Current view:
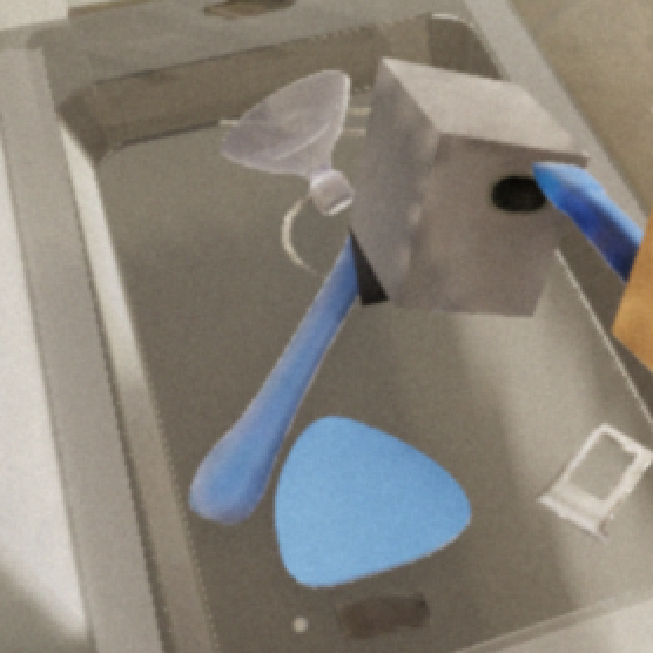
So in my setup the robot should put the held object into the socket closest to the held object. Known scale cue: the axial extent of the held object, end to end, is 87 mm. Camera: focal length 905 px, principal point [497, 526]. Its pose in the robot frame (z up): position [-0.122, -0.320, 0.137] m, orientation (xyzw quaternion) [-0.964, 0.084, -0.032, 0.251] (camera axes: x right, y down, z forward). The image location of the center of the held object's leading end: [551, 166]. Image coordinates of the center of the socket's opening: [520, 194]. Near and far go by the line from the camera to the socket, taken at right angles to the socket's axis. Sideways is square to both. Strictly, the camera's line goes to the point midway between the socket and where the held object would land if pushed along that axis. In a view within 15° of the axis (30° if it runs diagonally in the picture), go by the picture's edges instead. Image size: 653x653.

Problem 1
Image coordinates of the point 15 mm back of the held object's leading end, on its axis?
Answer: [611, 228]

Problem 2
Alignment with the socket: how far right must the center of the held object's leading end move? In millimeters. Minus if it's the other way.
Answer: -6

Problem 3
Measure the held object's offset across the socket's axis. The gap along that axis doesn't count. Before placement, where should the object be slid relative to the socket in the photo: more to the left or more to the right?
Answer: It should be slid more to the left.

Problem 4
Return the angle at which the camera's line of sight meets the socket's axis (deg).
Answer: 34.8°

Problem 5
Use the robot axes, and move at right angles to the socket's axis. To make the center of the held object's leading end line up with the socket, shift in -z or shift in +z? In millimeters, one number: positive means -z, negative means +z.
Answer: 7

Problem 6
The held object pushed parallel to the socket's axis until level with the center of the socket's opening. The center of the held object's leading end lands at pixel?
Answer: [531, 145]

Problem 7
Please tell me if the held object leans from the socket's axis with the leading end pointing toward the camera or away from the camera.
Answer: toward

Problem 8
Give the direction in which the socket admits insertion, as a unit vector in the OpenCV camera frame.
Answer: [-0.36, -0.68, 0.63]

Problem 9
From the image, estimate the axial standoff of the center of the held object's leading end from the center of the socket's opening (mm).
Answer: 7 mm

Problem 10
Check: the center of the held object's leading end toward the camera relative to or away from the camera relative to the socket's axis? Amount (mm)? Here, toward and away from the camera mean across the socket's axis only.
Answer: toward, 5 mm

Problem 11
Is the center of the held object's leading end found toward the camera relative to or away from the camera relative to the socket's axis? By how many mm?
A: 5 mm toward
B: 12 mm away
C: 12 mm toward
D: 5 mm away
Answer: A

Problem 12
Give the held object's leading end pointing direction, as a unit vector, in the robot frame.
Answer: [-0.34, 0.94, -0.05]

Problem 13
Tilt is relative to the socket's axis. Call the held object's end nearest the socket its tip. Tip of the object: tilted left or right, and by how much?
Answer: Left by 1.7°

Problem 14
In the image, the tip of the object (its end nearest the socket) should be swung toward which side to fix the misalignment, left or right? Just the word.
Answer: right

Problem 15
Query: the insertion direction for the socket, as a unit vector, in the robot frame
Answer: [-0.19, 0.96, -0.22]

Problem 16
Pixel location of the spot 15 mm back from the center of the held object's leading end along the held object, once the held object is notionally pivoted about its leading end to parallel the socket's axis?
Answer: [597, 216]

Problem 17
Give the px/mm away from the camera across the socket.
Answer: 5.6

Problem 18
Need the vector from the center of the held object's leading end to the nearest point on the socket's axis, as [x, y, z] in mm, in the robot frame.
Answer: [-1.7, -2.0, -7.0]

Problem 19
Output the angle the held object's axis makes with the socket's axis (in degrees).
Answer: 13.1°
